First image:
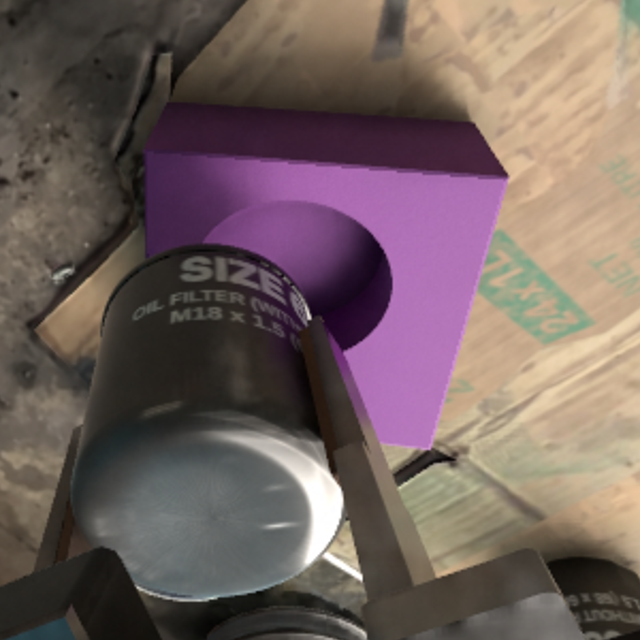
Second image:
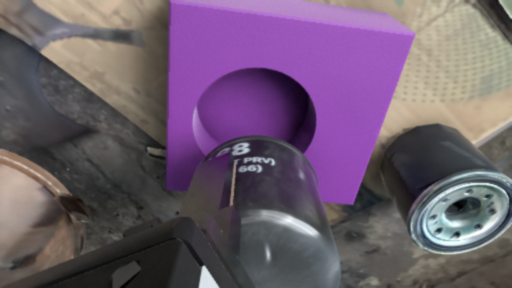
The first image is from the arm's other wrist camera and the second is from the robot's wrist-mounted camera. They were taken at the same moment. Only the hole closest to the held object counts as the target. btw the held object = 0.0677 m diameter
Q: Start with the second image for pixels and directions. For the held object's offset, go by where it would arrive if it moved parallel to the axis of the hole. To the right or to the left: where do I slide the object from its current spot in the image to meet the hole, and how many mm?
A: To the right, 2.5 mm

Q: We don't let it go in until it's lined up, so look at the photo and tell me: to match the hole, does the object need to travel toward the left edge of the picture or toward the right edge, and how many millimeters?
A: Toward the right edge, 2.5 mm

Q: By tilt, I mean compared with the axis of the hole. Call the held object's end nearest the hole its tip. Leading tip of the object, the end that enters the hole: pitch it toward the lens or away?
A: Toward the lens

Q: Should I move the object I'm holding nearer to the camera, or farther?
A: I should move it nearer.

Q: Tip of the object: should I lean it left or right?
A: Left.

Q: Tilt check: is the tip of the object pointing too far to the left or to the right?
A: right

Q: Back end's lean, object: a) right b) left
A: b
